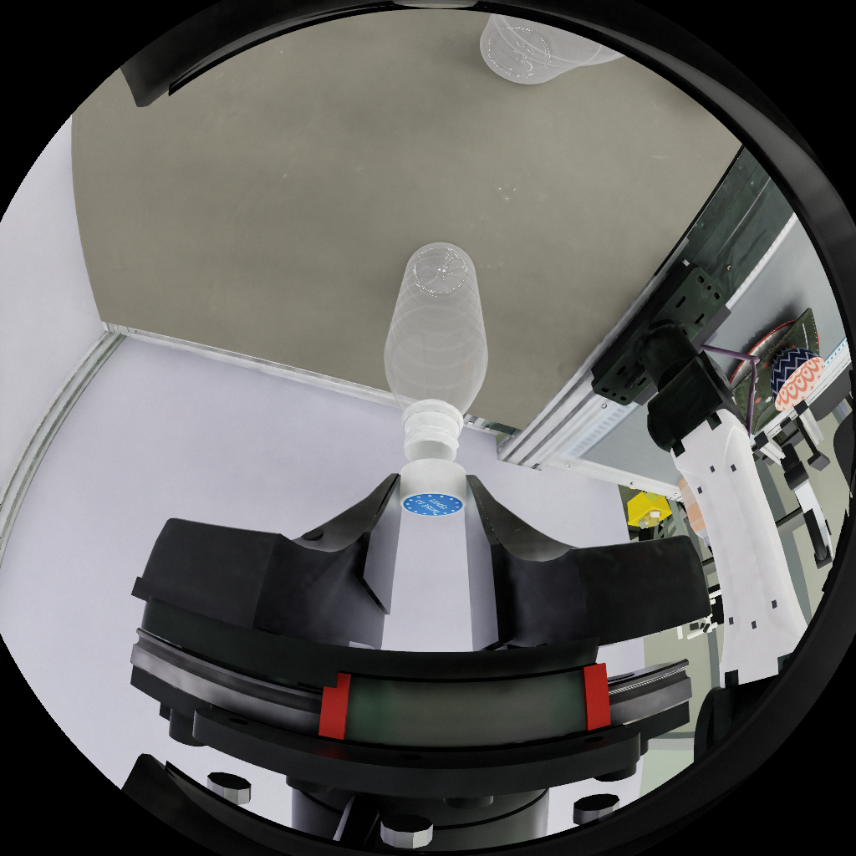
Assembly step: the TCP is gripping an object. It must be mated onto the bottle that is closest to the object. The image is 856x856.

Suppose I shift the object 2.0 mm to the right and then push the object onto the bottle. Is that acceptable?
No. That move goes the wrong way. Swing the object's back end 3.2° toward the viewer, pivoting on its leading end. Move the object 2.0 mm to the left. Then guide it straight on.
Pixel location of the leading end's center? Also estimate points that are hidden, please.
(433, 474)
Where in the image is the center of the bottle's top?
(430, 454)
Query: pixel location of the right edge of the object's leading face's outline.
(466, 475)
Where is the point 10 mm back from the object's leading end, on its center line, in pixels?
(432, 494)
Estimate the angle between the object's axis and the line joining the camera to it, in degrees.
62.7
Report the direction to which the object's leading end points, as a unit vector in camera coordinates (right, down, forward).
[0.03, -0.81, 0.58]
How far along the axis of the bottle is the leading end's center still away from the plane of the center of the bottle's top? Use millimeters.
11.1 mm
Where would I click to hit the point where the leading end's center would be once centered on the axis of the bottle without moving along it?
(429, 474)
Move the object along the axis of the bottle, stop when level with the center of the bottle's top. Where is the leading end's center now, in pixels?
(434, 454)
